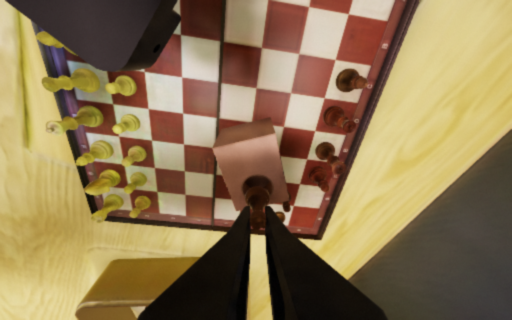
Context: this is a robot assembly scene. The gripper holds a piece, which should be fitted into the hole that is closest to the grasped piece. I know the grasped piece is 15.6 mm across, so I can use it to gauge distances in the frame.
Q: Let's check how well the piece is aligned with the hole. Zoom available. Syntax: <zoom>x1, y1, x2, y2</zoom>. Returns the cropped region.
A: <zoom>210, 160, 310, 260</zoom>
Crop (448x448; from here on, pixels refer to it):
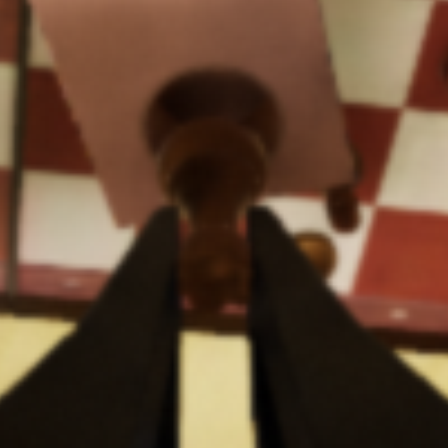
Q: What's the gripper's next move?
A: It's lined up and straight, so push it straight in.
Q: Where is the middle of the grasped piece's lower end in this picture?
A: (212, 161)
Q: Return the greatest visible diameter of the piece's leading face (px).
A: 108 px
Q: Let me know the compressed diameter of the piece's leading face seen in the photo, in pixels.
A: 88 px
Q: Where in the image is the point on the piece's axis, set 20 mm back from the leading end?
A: (214, 259)
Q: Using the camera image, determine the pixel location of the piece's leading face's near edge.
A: (210, 115)
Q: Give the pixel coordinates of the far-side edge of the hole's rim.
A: (214, 182)
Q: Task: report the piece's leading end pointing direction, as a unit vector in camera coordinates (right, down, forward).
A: [-0.01, -0.43, 0.90]
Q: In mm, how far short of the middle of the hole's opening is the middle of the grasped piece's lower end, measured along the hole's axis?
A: 8.4 mm
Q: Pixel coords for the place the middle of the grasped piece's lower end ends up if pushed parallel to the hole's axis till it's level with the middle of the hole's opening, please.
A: (211, 127)
